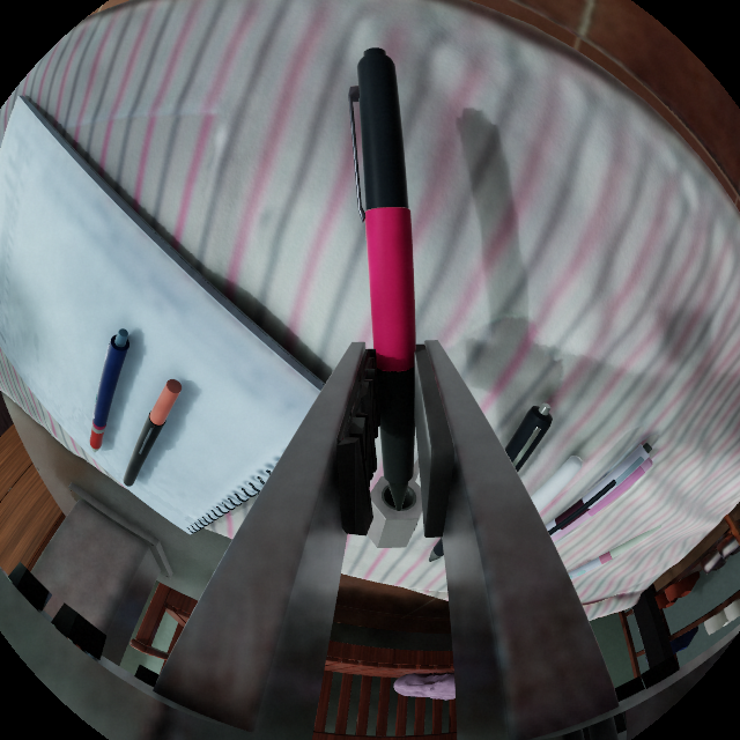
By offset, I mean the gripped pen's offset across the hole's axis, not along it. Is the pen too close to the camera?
Yes.

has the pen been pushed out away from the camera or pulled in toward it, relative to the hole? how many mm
pulled in toward the camera, 7 mm

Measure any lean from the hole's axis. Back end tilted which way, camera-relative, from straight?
Away from the camera.

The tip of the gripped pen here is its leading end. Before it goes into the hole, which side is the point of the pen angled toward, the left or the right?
It's angled toward the right.
